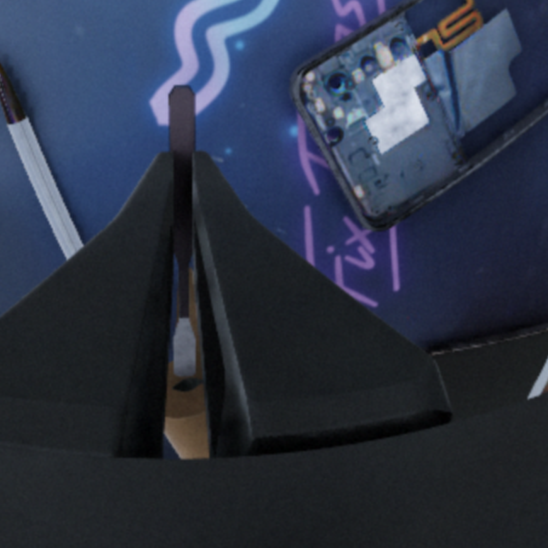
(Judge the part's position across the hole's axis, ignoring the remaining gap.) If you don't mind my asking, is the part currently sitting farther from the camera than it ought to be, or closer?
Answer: farther
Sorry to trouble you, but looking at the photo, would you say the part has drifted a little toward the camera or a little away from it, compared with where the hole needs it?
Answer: away
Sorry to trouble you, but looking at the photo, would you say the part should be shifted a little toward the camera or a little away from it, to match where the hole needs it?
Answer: toward
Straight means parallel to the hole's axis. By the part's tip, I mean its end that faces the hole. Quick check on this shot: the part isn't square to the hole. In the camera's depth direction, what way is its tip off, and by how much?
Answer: Away from the camera, 10°
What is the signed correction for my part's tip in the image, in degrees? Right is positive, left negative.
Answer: 16°
